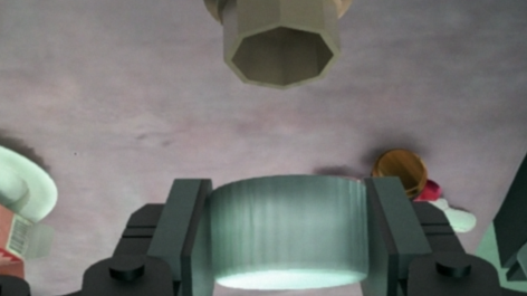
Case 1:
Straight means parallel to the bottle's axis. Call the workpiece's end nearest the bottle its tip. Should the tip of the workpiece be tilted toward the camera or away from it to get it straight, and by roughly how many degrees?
Away from the camera, 13°
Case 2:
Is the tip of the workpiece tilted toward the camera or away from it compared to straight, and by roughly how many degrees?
Toward the camera, 13°
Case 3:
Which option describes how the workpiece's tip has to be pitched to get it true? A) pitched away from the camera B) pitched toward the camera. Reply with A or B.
A
